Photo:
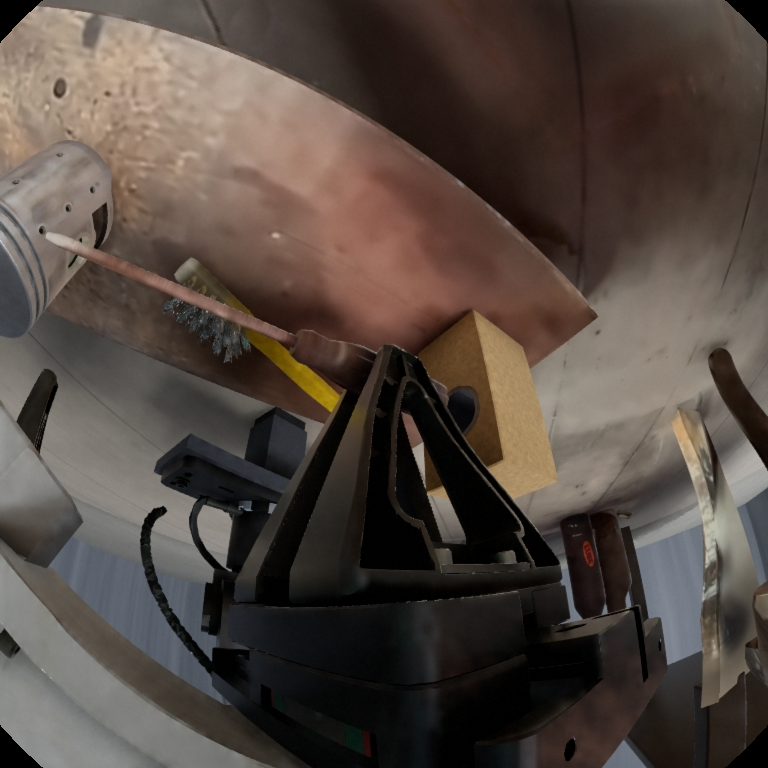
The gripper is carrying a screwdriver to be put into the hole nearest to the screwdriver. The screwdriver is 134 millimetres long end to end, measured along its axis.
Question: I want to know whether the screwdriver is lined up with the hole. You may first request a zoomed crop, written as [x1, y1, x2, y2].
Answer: [270, 280, 550, 560]
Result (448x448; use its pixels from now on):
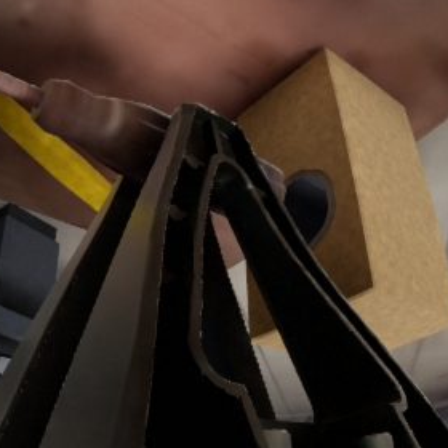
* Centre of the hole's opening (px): (297, 214)

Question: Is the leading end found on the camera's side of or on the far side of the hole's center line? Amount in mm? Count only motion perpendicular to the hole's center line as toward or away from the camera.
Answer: Camera's side, 6.2 mm
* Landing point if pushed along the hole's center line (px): (313, 220)
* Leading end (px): (269, 199)
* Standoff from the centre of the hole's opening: 14.8 mm
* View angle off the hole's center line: 49°

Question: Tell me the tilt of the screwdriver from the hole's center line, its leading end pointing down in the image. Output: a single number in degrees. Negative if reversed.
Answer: -1

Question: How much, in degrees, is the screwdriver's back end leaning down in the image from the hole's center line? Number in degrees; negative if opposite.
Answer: 1
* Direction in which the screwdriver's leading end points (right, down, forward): [0.80, 0.34, 0.50]
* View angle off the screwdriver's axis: 51°
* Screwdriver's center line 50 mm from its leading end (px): (65, 110)
